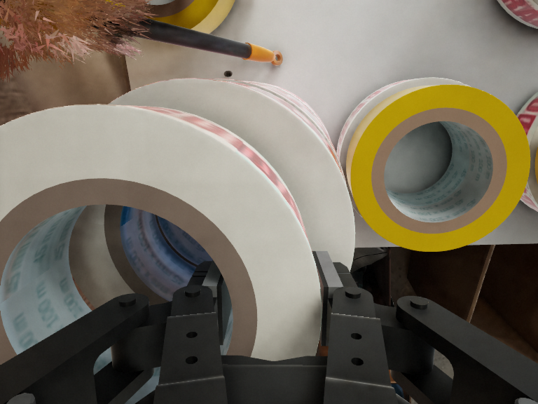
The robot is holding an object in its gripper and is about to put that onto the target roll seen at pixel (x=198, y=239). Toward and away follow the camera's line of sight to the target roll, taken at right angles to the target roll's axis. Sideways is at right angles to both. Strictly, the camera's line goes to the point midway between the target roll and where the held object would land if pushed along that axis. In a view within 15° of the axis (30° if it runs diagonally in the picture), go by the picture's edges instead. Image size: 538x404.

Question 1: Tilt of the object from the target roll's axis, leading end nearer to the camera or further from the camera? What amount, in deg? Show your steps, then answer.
If it were straight, the object would be seen about 36° from end-on
It's seen about 29° from end-on
Its back end leans 36 - 29 = 7° nearer to the camera, so its leading end points further from the camera
So: 7 deg further

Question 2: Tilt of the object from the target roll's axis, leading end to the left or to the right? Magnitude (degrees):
3 deg left

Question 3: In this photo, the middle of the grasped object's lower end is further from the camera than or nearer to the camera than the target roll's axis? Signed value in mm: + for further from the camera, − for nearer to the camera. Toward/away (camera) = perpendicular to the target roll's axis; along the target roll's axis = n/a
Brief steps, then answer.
Leading end at (155, 265), target roll at (198, 239)
Gap along the axis ≈ 13.8 mm
Pushed straight on, it lands at (167, 252)
Its miss has a component of 29.5 px further from the camera
Scale that way ≈ 1.82 px/mm
Offset = 29.5 / 1.82 = 16.2 mm
So: +16.2
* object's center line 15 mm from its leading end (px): (144, 279)
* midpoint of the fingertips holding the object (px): (272, 277)
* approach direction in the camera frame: [0.12, -0.29, 0.95]
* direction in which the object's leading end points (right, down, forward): [0.00, -0.24, 0.97]
